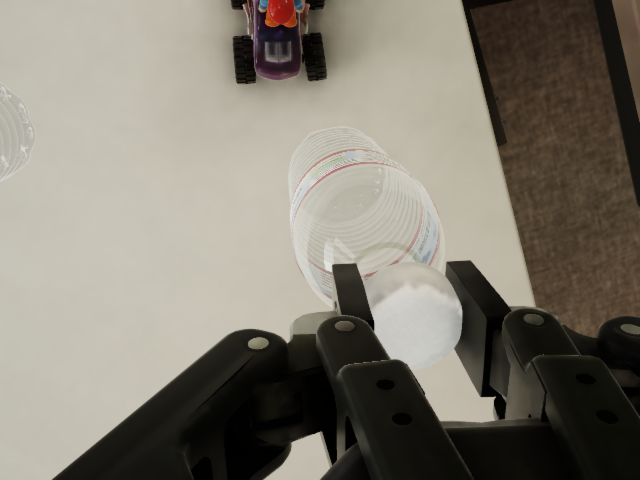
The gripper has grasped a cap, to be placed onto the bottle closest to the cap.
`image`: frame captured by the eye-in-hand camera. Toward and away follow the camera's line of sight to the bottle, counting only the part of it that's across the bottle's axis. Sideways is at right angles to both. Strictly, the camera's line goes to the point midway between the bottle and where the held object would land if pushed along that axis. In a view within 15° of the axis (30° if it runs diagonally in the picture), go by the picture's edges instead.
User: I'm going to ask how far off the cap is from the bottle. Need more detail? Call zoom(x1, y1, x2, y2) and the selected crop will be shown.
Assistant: zoom(290, 190, 540, 440)
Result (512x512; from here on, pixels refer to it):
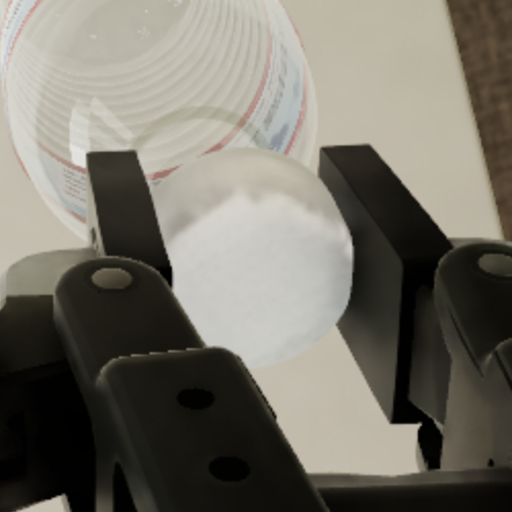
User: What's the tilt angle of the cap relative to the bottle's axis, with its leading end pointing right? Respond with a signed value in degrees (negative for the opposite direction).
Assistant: 3
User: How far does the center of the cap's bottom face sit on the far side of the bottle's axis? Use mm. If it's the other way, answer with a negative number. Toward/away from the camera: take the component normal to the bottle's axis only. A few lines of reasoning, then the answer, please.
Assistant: Leading end at (235, 240), bottle at (209, 207)
Gap along the axis ≈ 31.8 mm
Pushed straight on, it lands at (193, 155)
Its miss has a component of 54.1 px closer to the camera
Scale that way ≈ 5.61 px/mm
Offset = 54.1 / 5.61 = 9.6 mm
=> -9.6
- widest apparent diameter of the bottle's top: 138 px
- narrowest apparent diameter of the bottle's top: 122 px
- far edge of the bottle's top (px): (236, 262)
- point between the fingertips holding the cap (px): (224, 208)
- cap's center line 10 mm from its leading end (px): (250, 278)
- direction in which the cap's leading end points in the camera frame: [-0.06, -0.39, 0.92]
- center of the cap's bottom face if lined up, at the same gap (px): (253, 300)
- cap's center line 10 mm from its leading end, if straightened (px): (251, 273)
